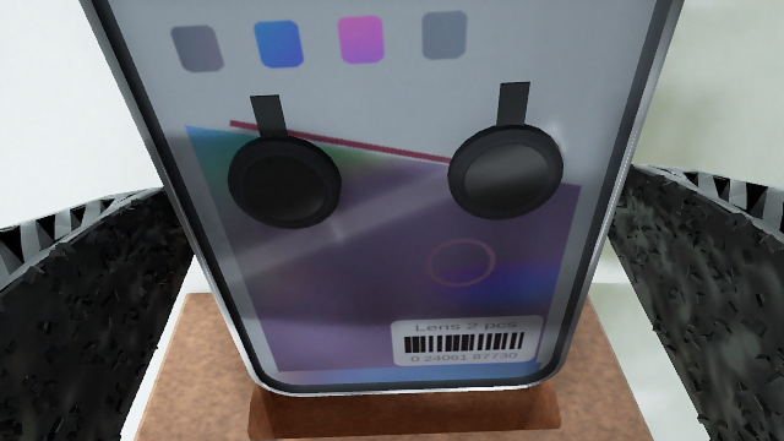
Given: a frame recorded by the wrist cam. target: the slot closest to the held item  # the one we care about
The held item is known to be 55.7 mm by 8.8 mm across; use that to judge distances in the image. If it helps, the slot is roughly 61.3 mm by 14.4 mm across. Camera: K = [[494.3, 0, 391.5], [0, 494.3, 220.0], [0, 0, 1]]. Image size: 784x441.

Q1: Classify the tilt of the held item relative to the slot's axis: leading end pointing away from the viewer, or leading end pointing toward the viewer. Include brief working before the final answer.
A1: If it were straight, the held item would be seen about 32° from end-on
It's seen about 31° from end-on
Its rear end leans 32 - 31 = 1° toward the viewer, so its leading end points away from the viewer
Final answer: away
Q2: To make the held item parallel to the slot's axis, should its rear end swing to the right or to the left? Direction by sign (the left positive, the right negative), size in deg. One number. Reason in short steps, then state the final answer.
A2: Leading end at (406, 375)
50 mm back along its center line: (393, 156)
If it were straight, that would be at (417, 150)
The difference has a component of 23.6 px to the left
At about 8.14 px/mm, that's 23.6 / 8.14 = 2.9 mm
Its rear end leans asin(2.9 / 50) = 3° that way, so its leading end points to the right
Final answer: -3
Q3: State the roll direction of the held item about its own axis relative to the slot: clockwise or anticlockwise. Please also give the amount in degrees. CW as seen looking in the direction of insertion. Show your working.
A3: Across its leading end, its midline runs from (283, 379) to (531, 371)
Matched to the slot, that would run from (282, 383) to (530, 367)
So it's rolled about 2° clockwise
Final answer: clockwise, 2 degrees
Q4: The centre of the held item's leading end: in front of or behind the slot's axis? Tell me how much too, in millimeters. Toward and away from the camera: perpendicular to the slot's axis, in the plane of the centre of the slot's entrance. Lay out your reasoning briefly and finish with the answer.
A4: Leading end at (406, 375), slot at (404, 399)
Gap along the axis ≈ 8.3 mm
Pushed straight in, it lands at (405, 398)
Its miss has a component of 0.8 px away from the viewer
Scale that way ≈ 4.61 px/mm
Offset = 0.8 / 4.61 = 0.2 mm
Final answer: behind, 0.2 mm
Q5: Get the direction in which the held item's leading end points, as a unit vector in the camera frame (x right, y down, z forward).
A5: [0.05, 0.74, 0.67]
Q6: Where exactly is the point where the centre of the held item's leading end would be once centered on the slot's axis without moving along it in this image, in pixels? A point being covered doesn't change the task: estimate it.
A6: (405, 376)
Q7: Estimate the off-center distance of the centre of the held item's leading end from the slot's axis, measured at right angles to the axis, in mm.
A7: 0.2 mm
